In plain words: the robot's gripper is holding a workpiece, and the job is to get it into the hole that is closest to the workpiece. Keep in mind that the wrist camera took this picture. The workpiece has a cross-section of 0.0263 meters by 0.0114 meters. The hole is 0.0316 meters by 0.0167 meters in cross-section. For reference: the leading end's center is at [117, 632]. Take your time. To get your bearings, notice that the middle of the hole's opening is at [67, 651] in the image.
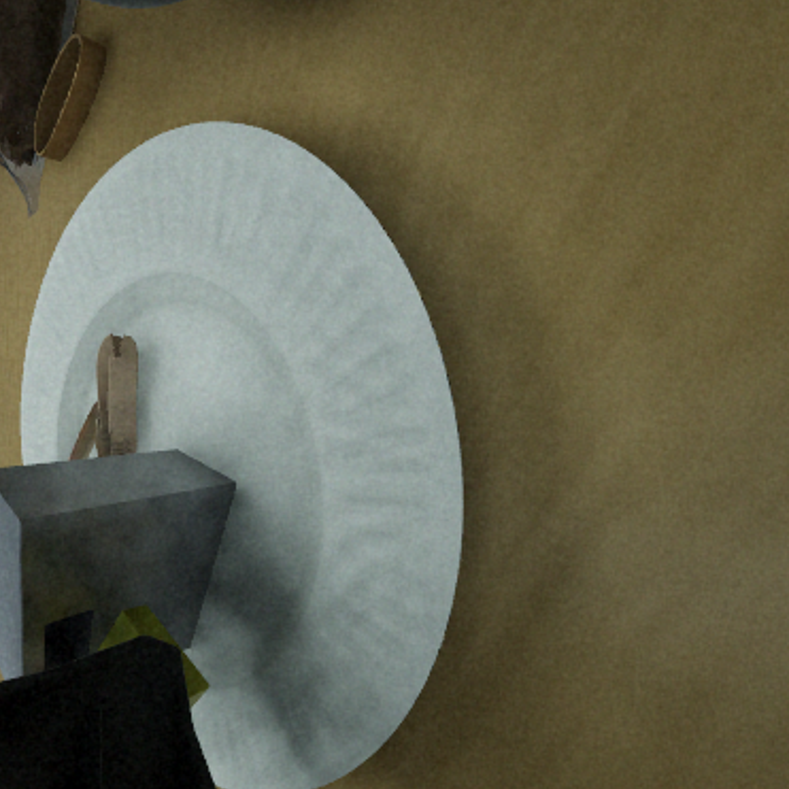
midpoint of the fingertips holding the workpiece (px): [138, 672]
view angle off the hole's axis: 54 deg
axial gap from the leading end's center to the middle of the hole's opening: 0.0049 m
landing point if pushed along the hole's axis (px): [110, 623]
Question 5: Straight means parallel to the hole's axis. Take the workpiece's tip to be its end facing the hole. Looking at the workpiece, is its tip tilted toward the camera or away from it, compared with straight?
toward
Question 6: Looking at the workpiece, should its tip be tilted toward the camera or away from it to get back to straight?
away
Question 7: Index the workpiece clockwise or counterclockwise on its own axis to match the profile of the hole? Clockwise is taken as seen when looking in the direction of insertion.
counterclockwise
